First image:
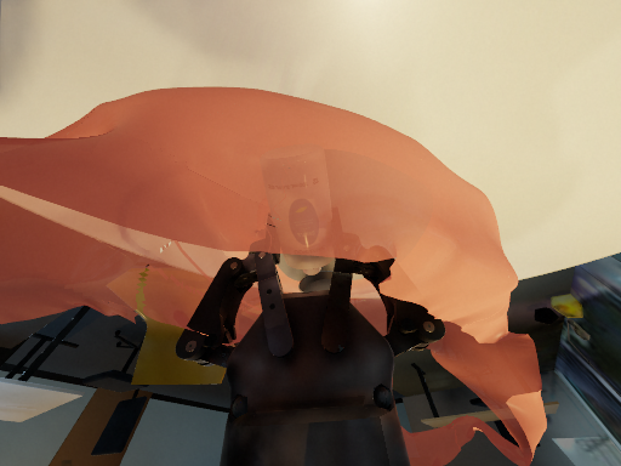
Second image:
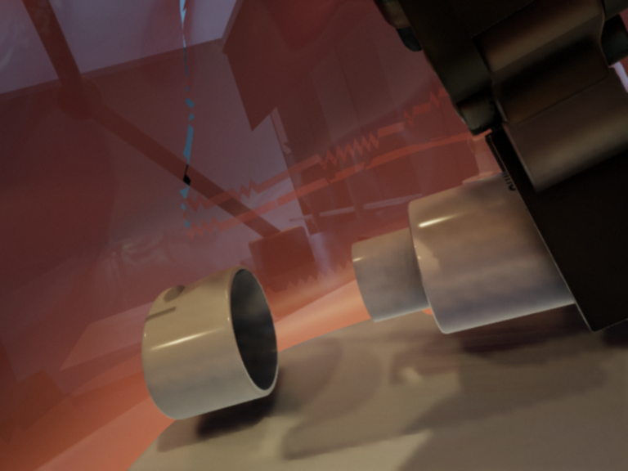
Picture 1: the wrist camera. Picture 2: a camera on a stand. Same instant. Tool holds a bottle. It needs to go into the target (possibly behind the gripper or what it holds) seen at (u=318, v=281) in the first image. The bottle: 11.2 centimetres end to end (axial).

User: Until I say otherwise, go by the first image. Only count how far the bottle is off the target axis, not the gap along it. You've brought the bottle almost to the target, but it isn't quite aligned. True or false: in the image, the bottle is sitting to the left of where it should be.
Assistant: True
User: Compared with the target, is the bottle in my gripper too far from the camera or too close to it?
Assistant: It's too close to the camera.
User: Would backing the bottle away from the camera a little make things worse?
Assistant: No
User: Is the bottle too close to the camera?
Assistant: Yes.
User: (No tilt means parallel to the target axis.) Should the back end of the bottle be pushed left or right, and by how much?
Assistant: Left, 9°
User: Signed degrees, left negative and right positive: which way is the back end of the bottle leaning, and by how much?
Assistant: +9°
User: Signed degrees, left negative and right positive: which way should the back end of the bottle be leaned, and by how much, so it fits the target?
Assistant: -9°
